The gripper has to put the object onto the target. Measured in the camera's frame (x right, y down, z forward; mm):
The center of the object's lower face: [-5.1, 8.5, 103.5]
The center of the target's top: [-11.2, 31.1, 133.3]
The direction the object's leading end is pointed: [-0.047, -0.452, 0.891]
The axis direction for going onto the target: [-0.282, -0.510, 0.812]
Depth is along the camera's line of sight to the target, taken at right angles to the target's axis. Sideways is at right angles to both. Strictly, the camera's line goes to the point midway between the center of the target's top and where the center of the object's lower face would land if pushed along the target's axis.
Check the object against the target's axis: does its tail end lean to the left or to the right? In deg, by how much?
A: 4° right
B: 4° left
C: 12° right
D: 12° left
D
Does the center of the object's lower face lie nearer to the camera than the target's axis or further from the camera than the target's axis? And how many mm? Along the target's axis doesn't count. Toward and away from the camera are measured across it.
33.7 mm nearer
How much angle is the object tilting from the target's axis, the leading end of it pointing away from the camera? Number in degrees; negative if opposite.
8
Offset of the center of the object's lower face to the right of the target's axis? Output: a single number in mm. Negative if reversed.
9.6
